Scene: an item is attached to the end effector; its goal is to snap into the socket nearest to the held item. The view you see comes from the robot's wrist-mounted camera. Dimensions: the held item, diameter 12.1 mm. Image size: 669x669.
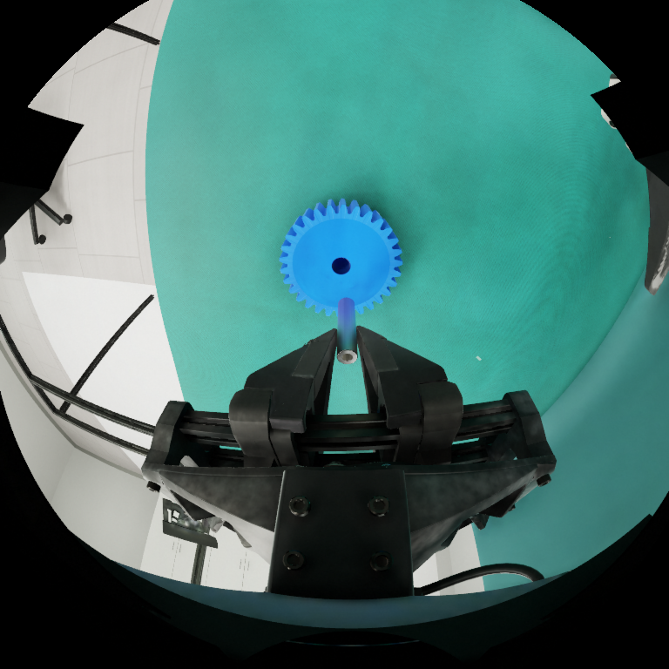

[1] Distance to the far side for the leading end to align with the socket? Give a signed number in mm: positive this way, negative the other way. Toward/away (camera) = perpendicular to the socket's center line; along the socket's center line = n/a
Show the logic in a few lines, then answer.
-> Leading end at (346, 304), socket at (341, 266)
Gap along the axis ≈ 27.7 mm
Pushed straight in, it lands at (345, 286)
Its miss has a component of 20.5 px to the far side
Scale that way ≈ 1.13 px/mm
Offset = 20.5 / 1.13 = 18.1 mm
So: -18.1
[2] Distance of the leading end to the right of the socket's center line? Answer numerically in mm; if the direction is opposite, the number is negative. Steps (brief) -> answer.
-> Leading end at (346, 304), socket at (341, 266)
Gap along the axis ≈ 27.7 mm
Pushed straight in, it lands at (345, 286)
Its miss has a component of 3.1 px right
Scale that way ≈ 1.26 px/mm
Offset = 3.1 / 1.26 = 2.5 mm
So: 2.5
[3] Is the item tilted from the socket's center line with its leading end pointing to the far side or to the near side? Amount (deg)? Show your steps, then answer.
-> If it were straight, the item would be seen about 31° from end-on
It's seen about 35° from end-on
Its tail end leans 35 - 31 = 4° to the far side, so its leading end points to the near side
So: 4 deg to the near side
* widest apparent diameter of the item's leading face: 17 px
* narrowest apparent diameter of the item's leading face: 14 px
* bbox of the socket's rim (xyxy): [332, 257, 350, 274]
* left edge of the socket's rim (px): (332, 266)
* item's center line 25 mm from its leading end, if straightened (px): (347, 324)
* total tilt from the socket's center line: 3 deg
